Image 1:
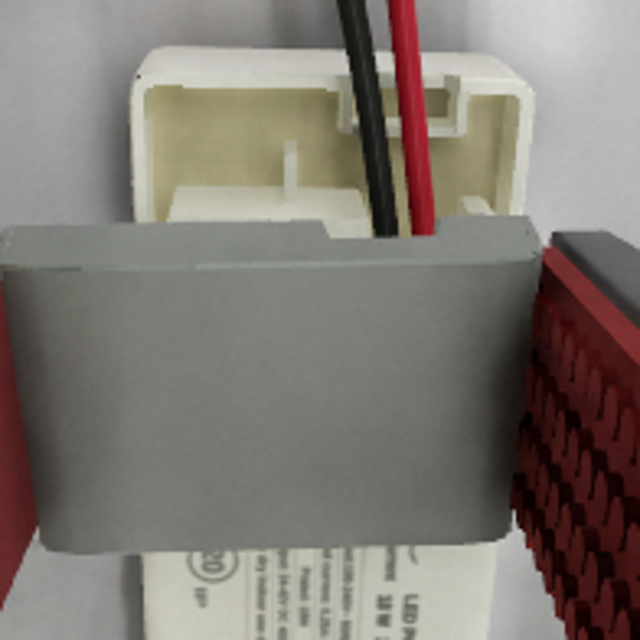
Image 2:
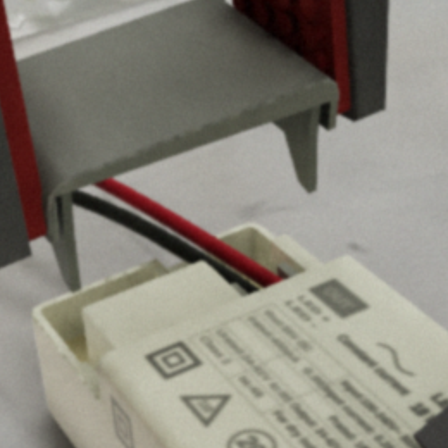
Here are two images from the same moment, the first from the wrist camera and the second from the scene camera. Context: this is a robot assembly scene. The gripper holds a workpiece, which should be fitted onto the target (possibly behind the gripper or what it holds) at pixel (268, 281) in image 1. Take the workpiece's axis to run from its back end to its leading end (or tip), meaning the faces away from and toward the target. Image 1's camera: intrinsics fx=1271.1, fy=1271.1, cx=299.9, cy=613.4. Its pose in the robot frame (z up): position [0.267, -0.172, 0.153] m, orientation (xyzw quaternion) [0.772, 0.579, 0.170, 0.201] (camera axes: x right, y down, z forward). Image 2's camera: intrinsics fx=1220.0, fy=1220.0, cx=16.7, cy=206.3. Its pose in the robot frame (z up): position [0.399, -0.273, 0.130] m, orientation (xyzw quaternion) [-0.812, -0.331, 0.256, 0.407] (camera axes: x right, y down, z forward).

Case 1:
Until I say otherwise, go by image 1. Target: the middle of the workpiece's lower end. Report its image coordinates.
[270, 334]

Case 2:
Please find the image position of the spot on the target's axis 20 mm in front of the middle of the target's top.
[269, 346]

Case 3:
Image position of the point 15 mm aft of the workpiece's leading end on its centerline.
[273, 419]

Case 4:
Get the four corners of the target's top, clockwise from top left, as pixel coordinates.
[165, 213], [372, 217], [365, 345], [168, 342]

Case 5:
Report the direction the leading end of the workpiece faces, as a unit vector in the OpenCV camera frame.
[-0.03, -0.62, 0.79]

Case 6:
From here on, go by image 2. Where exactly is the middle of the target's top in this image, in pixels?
[164, 305]

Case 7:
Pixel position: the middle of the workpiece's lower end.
[151, 192]

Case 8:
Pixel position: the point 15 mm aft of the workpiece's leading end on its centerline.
[149, 97]

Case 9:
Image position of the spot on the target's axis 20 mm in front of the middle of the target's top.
[151, 182]

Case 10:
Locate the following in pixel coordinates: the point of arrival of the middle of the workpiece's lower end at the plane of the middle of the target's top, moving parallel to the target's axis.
[163, 303]

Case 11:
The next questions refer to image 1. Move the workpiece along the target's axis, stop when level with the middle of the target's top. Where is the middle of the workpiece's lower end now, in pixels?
[269, 277]

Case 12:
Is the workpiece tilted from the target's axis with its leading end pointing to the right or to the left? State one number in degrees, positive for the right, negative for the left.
0

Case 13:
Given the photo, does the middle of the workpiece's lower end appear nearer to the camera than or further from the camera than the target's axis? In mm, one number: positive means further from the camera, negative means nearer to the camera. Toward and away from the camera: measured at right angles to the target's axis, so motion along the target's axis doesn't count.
-0.4

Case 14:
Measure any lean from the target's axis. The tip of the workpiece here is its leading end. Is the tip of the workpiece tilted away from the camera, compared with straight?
No

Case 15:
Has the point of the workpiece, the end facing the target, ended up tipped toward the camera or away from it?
Toward the camera

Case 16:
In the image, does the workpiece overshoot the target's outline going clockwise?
No.

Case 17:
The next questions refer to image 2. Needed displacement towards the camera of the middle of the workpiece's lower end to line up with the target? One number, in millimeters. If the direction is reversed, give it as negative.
0.4
